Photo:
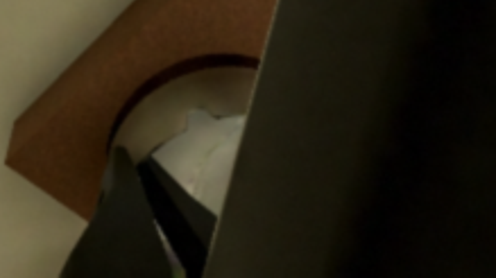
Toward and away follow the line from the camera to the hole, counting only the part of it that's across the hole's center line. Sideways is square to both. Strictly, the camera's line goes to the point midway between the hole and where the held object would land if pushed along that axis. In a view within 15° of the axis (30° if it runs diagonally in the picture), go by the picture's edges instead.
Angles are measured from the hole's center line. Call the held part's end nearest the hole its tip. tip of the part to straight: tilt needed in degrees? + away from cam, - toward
+5°
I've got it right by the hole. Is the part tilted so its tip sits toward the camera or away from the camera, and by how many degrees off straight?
Tip toward the camera, 5°
